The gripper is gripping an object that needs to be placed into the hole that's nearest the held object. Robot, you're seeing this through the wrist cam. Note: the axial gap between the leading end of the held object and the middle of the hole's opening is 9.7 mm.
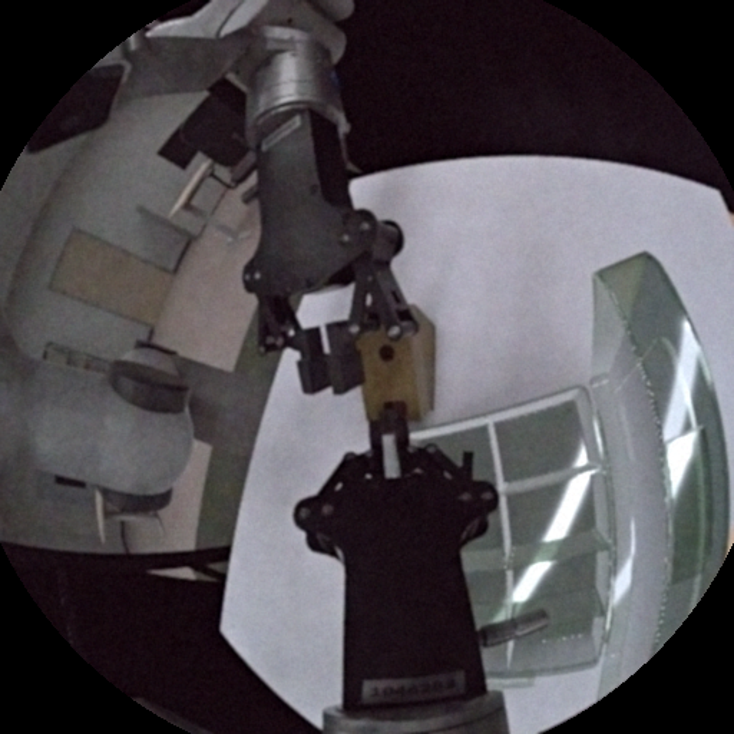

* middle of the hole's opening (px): [395, 409]
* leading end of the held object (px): [386, 414]
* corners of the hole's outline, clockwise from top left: [382, 401], [406, 400], [408, 416], [385, 417]
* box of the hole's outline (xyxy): [382, 400, 408, 417]
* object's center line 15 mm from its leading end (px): [387, 425]
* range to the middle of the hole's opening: 19.8 cm
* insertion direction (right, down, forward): [0.45, -0.20, 0.87]
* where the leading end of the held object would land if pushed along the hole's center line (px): [391, 409]
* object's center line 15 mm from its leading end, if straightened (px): [377, 422]

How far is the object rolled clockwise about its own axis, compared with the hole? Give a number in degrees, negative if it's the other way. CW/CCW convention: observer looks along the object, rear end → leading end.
+4

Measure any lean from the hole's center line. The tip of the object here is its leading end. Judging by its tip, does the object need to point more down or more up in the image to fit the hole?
down

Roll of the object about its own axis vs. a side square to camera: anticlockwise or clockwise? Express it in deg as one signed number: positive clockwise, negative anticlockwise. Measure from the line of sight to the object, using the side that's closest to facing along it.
0

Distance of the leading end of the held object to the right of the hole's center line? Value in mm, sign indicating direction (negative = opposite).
-3

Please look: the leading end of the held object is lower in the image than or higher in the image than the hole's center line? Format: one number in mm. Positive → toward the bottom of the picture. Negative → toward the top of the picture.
+1
